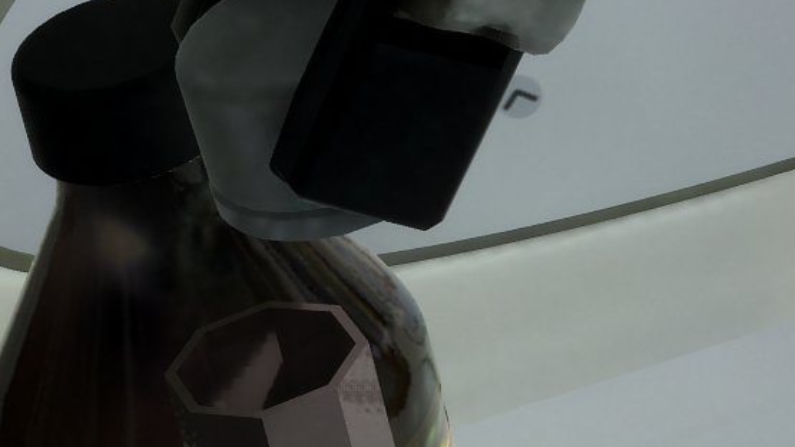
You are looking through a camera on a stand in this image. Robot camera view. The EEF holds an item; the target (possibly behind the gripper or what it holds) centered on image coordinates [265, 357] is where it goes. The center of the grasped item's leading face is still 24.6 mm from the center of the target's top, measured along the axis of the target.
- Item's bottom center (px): x=339, y=167
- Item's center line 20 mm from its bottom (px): x=293, y=27
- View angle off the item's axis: 59 degrees
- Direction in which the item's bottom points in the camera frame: [0.30, 0.81, 0.51]
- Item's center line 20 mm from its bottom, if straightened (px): x=304, y=24
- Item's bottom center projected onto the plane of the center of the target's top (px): x=380, y=334
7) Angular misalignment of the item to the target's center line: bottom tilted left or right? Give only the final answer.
Right
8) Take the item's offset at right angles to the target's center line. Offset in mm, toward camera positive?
1.3 mm
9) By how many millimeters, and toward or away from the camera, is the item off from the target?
1.3 mm toward the camera.
